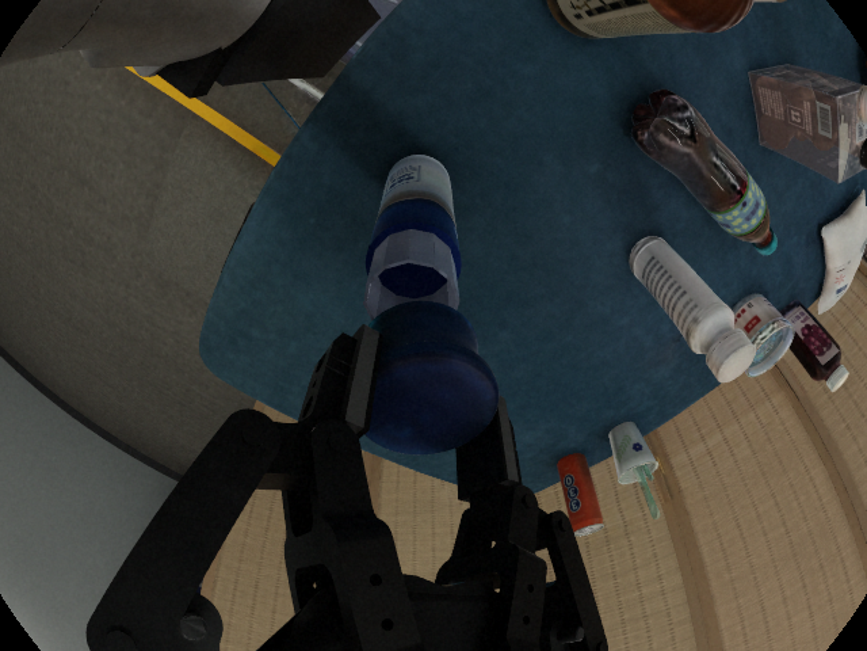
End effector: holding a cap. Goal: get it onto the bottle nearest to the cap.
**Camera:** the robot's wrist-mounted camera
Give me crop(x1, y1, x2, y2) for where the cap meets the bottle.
crop(290, 240, 550, 500)
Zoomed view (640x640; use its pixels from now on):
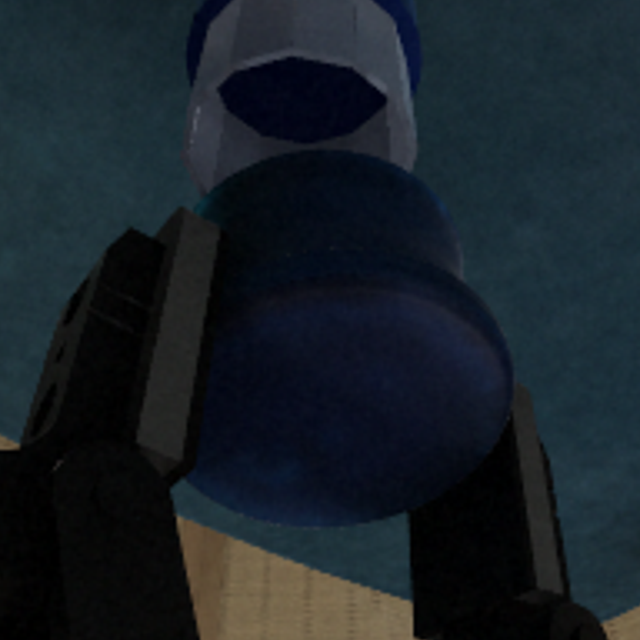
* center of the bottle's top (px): [298, 152]
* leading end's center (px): [317, 277]
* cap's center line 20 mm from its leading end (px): [329, 361]
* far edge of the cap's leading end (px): [314, 384]
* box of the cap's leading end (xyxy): [170, 146, 460, 384]
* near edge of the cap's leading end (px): [320, 146]
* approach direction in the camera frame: [-0.02, -0.64, 0.77]
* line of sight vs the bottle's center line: 36.0°
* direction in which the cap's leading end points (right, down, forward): [-0.12, -0.53, 0.84]
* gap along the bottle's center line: 17.9 mm
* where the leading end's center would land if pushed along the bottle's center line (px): [318, 205]
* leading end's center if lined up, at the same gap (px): [295, 222]
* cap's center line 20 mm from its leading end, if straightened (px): [315, 374]

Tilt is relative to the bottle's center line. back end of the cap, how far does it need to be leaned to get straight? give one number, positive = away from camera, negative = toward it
+7.8°

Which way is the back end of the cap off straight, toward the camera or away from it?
Toward the camera, by 7.8°.

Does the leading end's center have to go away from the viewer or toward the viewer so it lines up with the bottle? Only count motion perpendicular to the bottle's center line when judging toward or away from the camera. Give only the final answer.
toward

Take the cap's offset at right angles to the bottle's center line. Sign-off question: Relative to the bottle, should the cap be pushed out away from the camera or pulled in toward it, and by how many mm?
In toward the camera, 11.3 mm

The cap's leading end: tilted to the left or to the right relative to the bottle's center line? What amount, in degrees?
5.2° left

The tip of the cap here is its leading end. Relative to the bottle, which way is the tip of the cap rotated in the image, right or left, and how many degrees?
Left, 5.2 degrees
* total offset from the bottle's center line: 11.8 mm
